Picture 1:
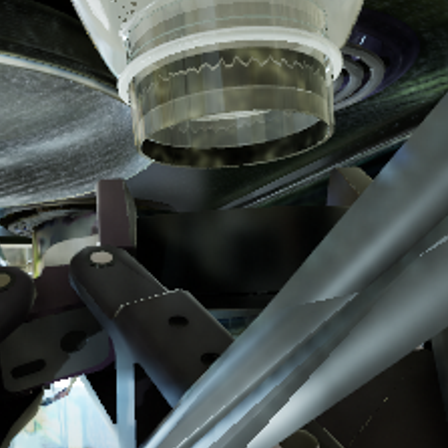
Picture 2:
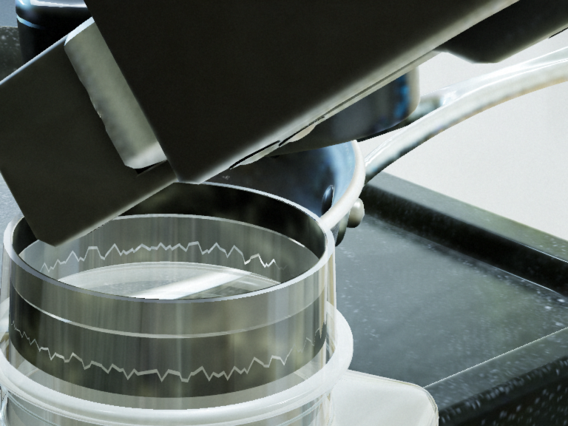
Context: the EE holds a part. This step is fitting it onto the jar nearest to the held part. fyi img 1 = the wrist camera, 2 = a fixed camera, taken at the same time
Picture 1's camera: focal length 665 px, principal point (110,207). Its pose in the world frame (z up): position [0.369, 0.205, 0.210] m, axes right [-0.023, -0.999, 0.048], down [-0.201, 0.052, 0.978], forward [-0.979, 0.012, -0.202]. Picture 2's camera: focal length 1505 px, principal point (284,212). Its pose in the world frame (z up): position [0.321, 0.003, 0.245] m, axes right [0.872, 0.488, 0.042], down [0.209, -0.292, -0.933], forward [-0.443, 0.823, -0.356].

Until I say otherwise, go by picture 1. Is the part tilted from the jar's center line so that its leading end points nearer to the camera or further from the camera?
Nearer
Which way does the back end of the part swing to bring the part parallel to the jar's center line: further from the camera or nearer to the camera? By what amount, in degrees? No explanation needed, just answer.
Nearer, 7°
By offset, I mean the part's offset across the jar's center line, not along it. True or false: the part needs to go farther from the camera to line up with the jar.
True
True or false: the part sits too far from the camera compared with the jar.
False
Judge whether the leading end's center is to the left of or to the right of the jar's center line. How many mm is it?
0 mm
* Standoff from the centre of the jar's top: 20 mm
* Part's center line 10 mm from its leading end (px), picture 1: (242,259)
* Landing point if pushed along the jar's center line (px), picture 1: (232,132)
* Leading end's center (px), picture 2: (225,111)
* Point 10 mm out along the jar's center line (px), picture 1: (236,181)
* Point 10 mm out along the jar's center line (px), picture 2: (171,171)
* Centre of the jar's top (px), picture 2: (170,235)
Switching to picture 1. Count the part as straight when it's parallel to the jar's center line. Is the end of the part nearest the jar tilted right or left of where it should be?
right
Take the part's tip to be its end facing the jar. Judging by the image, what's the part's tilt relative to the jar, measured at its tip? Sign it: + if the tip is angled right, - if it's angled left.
2°
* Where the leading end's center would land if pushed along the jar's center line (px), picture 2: (221,244)
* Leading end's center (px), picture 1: (240,216)
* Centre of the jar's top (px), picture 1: (232,142)
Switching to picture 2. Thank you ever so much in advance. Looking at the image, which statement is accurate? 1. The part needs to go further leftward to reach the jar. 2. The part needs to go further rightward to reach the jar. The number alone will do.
1
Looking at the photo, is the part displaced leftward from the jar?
No
